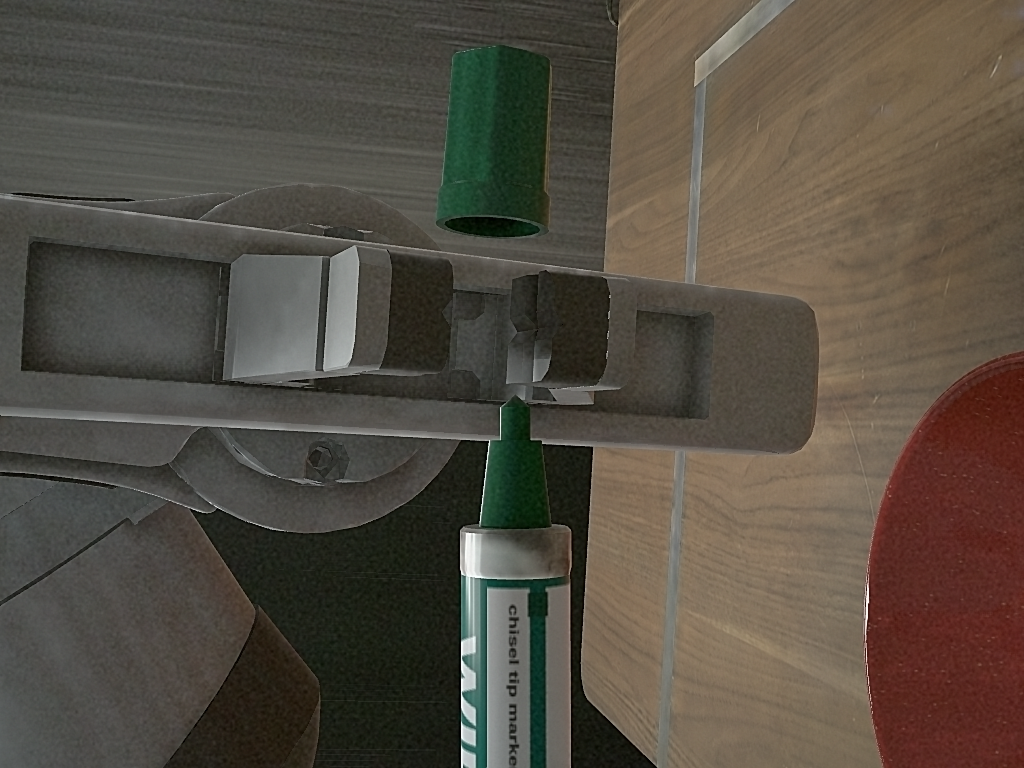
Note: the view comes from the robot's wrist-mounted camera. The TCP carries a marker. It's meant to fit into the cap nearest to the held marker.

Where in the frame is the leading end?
[515, 394]

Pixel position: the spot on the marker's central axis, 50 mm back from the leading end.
[515, 728]

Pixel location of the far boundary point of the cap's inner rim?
[492, 236]

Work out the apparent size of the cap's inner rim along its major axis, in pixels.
95 px

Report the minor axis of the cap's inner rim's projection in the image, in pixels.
20 px

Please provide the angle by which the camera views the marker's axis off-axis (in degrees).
87 deg

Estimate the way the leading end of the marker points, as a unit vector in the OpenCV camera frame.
[0.00, -1.00, 0.06]

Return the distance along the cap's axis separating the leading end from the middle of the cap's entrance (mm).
25.9 mm

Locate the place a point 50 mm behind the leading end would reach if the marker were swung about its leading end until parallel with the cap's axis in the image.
[494, 728]

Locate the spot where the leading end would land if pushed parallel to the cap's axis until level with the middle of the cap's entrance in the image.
[525, 226]

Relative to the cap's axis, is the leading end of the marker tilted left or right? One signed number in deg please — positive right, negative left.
-4

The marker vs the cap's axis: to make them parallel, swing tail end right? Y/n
no

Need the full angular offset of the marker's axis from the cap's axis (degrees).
4 deg
